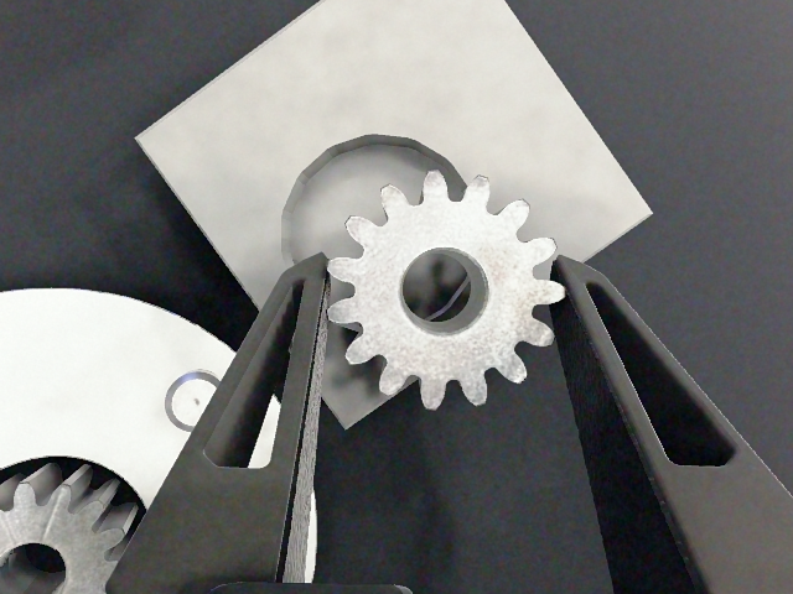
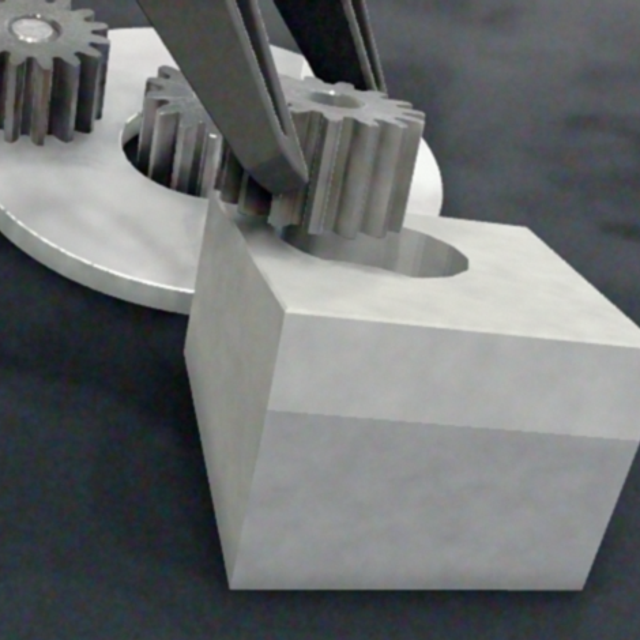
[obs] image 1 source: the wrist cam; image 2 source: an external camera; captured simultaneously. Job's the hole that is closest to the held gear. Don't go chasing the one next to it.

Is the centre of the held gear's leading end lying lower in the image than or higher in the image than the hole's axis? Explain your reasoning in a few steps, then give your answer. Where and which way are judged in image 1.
Leading end at (436, 287), hole at (380, 235)
Gap along the axis ≈ 7.6 mm
Pushed straight in, it lands at (434, 286)
Its miss has a component of 51.6 px down in the image
Scale that way ≈ 4.4 px/mm
Offset = 51.6 / 4.4 = 11.7 mm
=> Lower
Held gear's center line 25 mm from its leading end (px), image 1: (444, 291)
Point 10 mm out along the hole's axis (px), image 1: (378, 232)
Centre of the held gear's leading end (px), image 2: (310, 208)
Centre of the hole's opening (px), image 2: (371, 244)
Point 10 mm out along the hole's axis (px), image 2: (380, 202)
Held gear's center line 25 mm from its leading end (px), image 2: (331, 98)
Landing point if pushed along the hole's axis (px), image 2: (304, 241)
